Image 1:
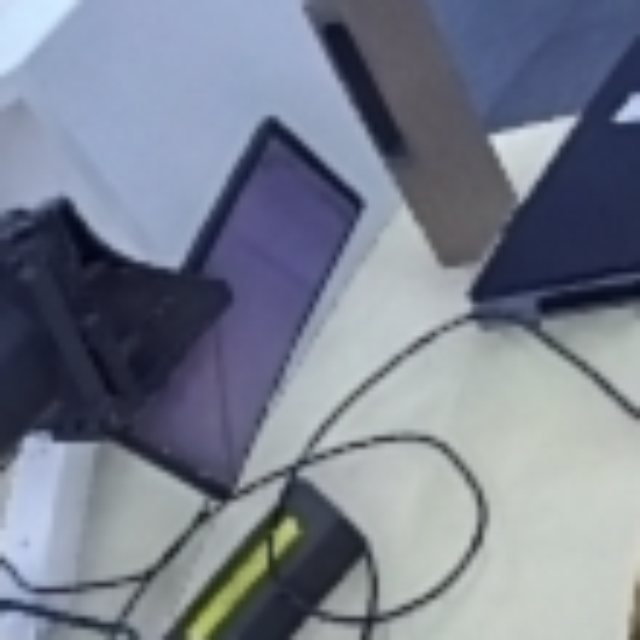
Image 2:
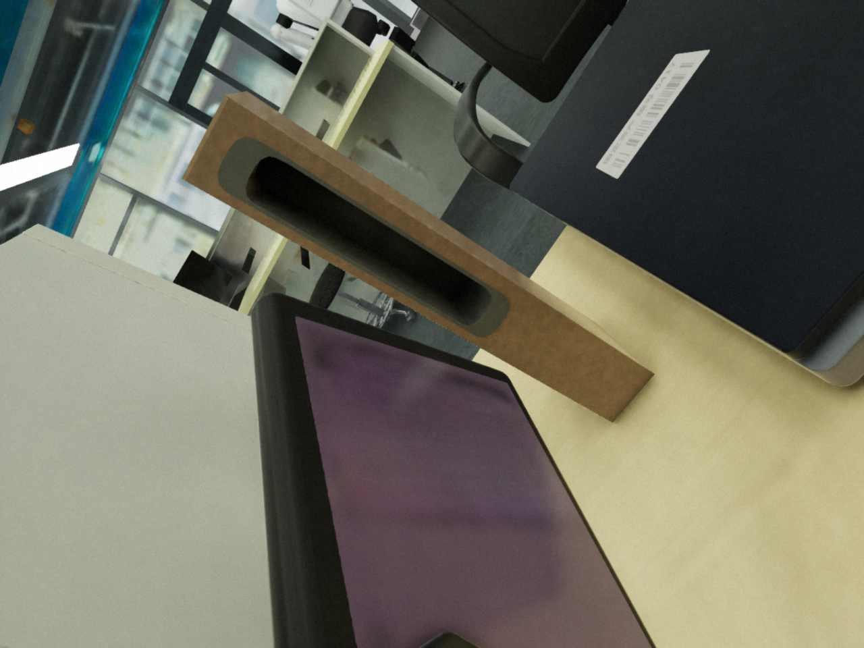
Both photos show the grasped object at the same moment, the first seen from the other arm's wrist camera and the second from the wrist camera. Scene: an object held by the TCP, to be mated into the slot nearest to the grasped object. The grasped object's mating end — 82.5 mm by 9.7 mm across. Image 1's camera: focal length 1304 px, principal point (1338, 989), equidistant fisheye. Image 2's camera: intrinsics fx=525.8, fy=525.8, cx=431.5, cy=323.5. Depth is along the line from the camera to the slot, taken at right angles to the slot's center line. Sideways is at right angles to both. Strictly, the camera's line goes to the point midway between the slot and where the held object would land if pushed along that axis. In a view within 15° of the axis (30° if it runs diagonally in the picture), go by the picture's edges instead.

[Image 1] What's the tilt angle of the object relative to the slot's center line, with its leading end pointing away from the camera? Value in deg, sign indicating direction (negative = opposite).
-16
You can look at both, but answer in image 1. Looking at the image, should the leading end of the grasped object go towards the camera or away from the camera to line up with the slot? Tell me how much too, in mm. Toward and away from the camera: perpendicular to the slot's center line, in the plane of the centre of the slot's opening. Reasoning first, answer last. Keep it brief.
Image 1: leading end at (318, 158), slot at (366, 92)
Image 2: leading end at (396, 344), slot at (379, 249)
Let g be the gap along the axis, d the offset away from image 1's camera, and s the offset to the right in image 1
s ≈ 1.3 mm
In image 1 it looks 37.2 mm out along the axis: 0.73 g + 0.69 d = 37.2
In image 2 it looks 25.6 mm out along the axis: 0.3 g + 0.88 d + 0.36 s = 25.6
Solving: g = 35.4 mm, d = 16.5 mm
So: towards, 16.5 mm
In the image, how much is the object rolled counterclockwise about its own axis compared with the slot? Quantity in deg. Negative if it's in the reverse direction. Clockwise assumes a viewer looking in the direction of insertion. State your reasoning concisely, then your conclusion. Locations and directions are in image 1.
Across its leading end, its midline runs from (269, 113) to (363, 201)
Matched to the slot, that would run from (271, 113) to (362, 201)
So it's rolled about 2° counterclockwise
So: 2
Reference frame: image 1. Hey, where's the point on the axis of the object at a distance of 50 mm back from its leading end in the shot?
(269, 249)
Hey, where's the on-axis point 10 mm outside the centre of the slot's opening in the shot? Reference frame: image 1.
(356, 104)
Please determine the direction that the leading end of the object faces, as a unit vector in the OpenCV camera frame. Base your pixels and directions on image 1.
[0.23, -0.97, 0.06]
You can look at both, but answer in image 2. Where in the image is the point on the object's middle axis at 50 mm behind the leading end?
(455, 507)
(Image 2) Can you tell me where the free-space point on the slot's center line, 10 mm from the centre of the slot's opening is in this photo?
(383, 258)
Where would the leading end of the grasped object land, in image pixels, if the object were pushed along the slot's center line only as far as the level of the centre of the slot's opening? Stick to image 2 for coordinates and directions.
(382, 296)
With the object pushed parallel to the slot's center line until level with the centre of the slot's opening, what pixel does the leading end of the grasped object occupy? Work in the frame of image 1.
(353, 112)
